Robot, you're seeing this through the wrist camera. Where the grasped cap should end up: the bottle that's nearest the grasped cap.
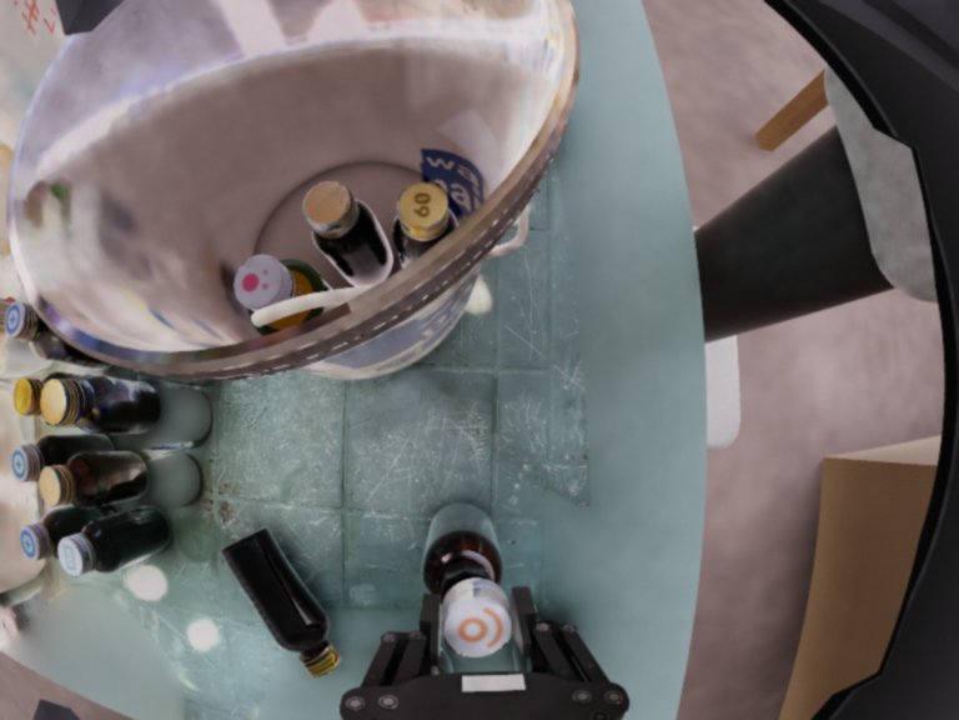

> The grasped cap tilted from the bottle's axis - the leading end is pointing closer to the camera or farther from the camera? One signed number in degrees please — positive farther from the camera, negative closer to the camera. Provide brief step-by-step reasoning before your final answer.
If it were straight, the grasped cap would be seen about 25° from end-on
It's seen about 25° from end-on
Its rear end leans 25 - 25 = 0°
Answer: 0

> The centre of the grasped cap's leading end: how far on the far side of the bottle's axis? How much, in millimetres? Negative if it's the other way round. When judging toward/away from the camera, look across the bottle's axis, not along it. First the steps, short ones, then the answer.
Leading end at (474, 609), bottle at (467, 595)
Gap along the axis ≈ 12.6 mm
Pushed straight on, it lands at (473, 598)
Its miss has a component of 3.2 px farther from the camera
Scale that way ≈ 1.84 px/mm
Offset = 3.2 / 1.84 = 1.7 mm
Answer: +1.7
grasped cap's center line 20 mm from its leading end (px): (477, 628)
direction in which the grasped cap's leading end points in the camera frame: [-0.06, 0.11, 0.99]
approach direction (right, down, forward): [-0.06, 0.11, 0.99]
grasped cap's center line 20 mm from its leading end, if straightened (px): (477, 628)
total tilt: 0°
